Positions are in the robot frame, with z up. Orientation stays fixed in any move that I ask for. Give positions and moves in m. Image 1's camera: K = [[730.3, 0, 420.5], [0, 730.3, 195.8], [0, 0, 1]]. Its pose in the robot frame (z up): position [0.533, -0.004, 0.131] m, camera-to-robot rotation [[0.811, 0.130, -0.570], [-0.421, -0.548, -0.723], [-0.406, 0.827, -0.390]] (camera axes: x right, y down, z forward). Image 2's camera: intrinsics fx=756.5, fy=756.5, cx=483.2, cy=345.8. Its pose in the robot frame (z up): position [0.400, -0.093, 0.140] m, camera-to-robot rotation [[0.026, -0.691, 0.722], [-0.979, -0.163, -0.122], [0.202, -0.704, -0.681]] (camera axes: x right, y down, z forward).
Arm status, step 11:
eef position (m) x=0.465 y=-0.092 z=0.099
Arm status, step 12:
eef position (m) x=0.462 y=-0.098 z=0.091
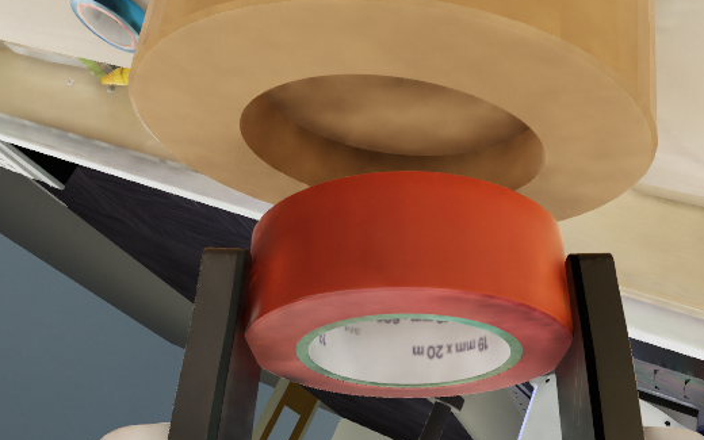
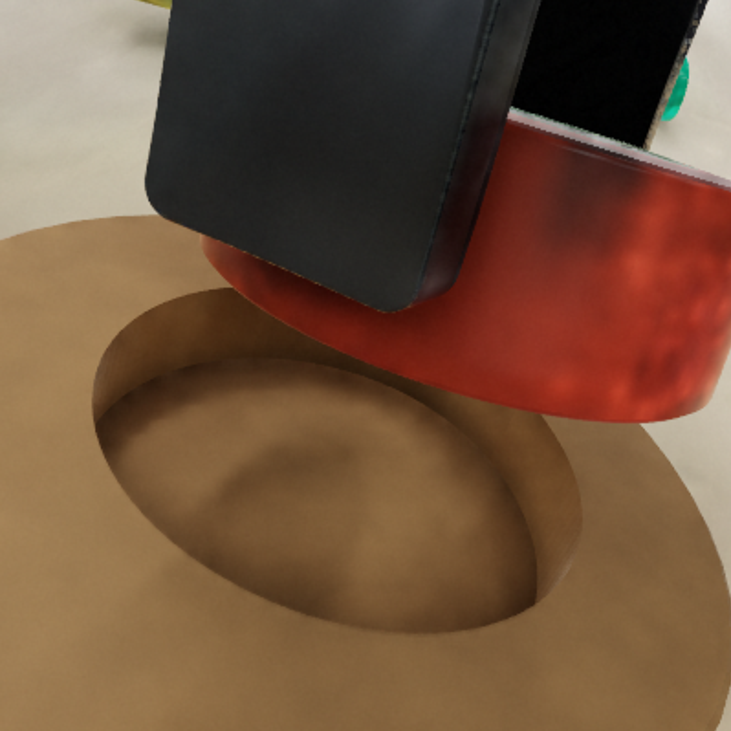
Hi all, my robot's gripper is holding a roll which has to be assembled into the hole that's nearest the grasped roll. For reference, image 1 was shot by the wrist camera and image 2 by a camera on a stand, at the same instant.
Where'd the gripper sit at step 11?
x=0.465 y=-0.092 z=0.099
